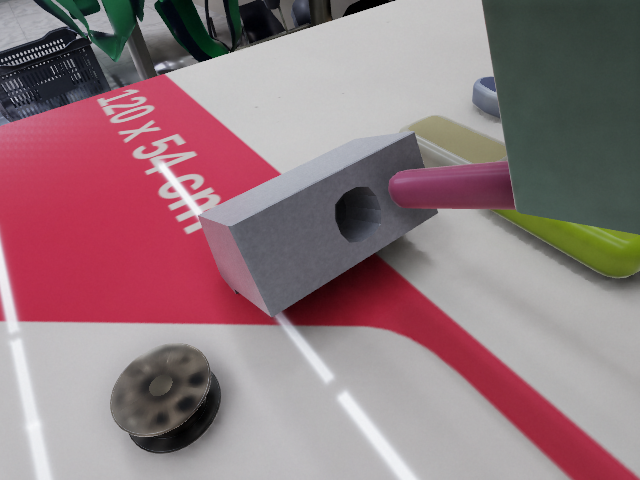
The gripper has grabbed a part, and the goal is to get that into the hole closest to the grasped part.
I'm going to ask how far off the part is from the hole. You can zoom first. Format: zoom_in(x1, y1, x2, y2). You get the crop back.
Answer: zoom_in(320, 110, 530, 320)
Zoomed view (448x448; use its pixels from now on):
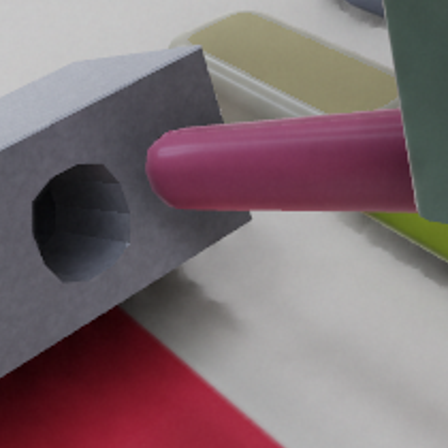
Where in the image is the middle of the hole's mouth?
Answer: (82, 223)
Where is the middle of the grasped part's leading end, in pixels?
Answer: (158, 169)
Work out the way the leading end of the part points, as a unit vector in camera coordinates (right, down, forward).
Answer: [-0.54, -0.07, 0.84]
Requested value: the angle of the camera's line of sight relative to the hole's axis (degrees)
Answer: 34
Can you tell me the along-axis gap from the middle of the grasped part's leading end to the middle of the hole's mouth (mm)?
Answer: 5.7
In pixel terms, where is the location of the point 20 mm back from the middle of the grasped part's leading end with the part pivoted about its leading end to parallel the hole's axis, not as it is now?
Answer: (268, 174)
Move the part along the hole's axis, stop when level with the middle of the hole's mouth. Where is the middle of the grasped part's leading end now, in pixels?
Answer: (132, 168)
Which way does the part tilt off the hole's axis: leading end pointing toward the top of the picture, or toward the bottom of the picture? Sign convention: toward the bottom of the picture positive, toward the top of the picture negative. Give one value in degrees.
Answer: 4
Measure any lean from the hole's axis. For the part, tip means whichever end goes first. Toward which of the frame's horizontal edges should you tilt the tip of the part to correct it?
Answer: Toward the top edge
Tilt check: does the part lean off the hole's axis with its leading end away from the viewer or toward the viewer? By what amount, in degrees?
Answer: 4° toward
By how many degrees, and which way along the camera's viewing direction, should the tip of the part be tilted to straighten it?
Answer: 4° away from the camera
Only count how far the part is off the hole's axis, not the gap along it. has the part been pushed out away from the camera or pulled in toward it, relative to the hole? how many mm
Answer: pushed out away from the camera, 7.4 mm
